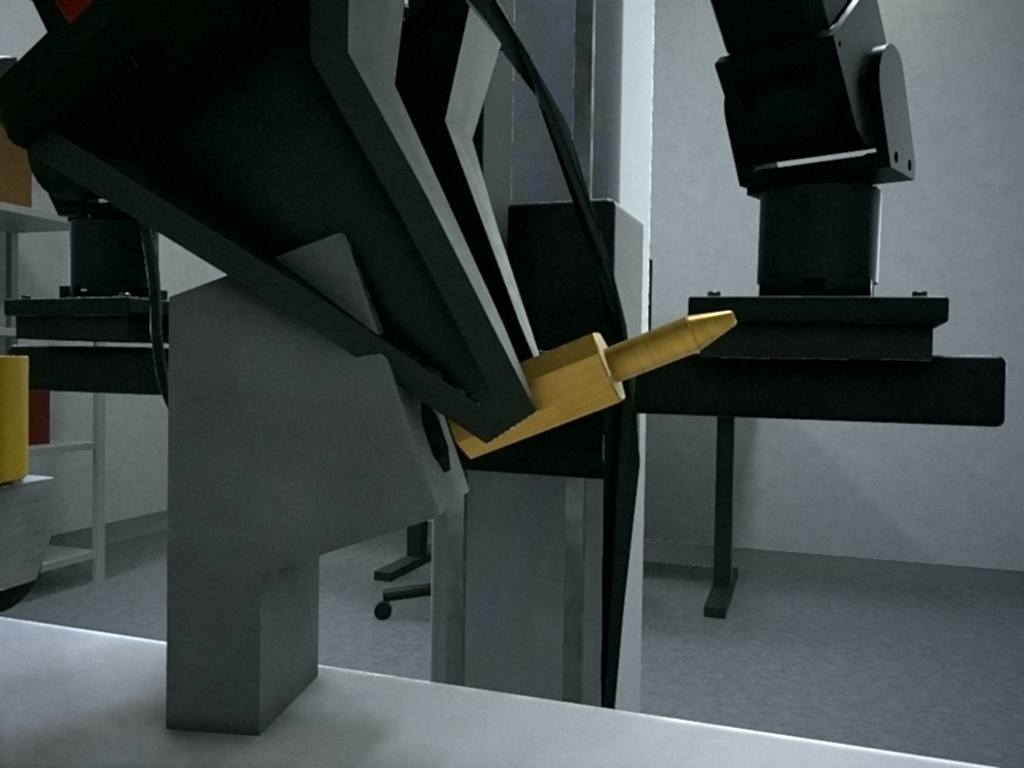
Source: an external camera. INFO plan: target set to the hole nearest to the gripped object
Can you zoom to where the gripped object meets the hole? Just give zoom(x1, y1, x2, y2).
zoom(330, 220, 730, 620)
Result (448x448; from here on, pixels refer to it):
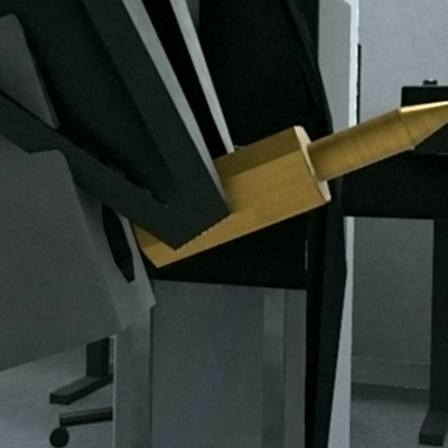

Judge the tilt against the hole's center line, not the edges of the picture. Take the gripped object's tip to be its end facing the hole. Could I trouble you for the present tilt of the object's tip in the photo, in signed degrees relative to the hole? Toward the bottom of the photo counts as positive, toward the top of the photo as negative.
+3°

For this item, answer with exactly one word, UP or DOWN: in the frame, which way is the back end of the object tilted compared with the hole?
UP

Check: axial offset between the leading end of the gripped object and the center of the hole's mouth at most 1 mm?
no
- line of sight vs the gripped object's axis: 71°
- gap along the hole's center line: 5.2 mm

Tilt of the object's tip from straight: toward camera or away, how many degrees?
Away, 8°

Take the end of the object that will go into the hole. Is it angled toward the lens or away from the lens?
Away from the lens
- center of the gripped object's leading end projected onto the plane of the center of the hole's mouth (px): (115, 240)
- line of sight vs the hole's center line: 77°
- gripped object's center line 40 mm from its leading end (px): (391, 132)
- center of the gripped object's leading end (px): (146, 229)
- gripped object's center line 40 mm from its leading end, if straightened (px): (395, 145)
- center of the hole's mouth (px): (118, 241)

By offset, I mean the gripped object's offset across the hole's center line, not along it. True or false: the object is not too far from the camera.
True

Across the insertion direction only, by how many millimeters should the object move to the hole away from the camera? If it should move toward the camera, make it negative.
+1.6 mm
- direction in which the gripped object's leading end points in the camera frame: [-0.90, 0.36, 0.26]
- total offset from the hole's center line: 1.7 mm
